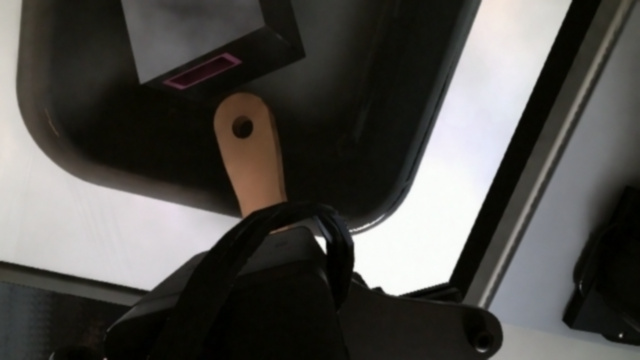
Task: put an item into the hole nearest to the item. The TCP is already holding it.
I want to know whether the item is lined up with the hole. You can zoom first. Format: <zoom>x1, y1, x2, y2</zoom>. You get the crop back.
<zoom>120, 40, 330, 250</zoom>
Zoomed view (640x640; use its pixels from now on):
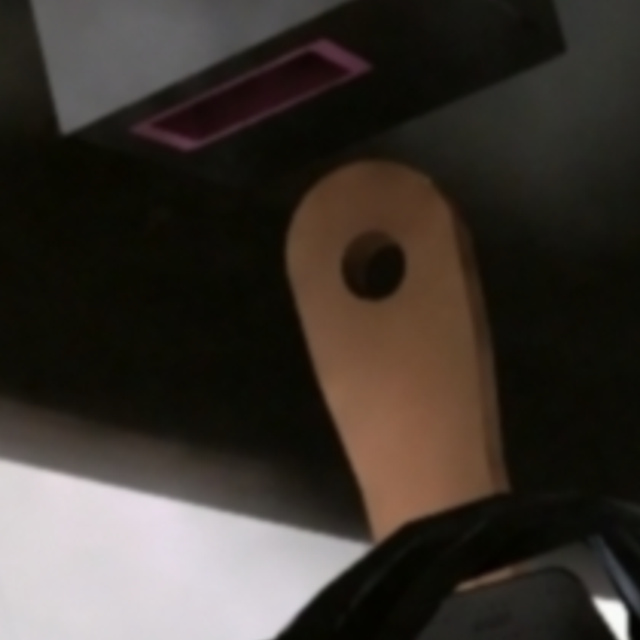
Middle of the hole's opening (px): (251, 98)
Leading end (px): (360, 172)
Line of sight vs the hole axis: 66 deg
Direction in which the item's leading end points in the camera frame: [-0.26, -0.96, 0.13]
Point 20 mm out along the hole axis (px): (289, 254)
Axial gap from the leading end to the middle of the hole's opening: 9 mm
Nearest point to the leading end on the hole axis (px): (268, 167)
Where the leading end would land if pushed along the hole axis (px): (343, 106)
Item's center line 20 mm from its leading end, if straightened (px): (397, 320)
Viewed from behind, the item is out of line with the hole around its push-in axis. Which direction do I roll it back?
Counterclockwise
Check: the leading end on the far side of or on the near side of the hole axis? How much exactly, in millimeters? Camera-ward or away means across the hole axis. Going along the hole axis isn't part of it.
8 mm to the far side
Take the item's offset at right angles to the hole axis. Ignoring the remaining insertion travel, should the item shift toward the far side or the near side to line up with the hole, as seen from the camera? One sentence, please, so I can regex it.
It should shift toward the near side.
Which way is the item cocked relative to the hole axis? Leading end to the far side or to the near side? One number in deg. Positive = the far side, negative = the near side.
+1
